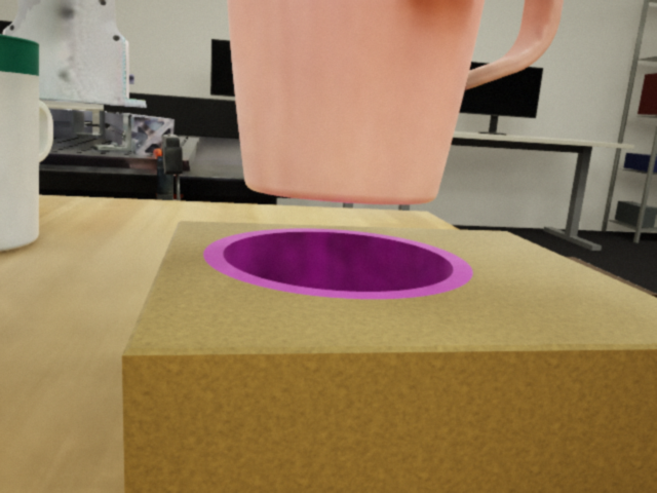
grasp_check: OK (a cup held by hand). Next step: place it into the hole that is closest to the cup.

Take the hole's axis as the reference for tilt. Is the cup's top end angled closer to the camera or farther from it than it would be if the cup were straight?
It's angled farther from the camera.
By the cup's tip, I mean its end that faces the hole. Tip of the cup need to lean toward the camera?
No
